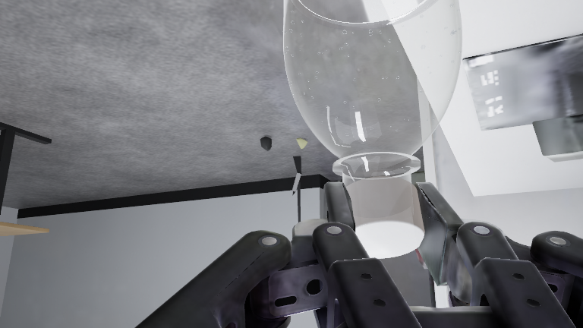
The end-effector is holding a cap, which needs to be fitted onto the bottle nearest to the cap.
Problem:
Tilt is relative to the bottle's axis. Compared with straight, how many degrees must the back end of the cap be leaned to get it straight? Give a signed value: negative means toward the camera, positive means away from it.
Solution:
+19°
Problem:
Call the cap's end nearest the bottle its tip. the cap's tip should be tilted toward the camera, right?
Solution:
yes
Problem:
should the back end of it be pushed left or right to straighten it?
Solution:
left
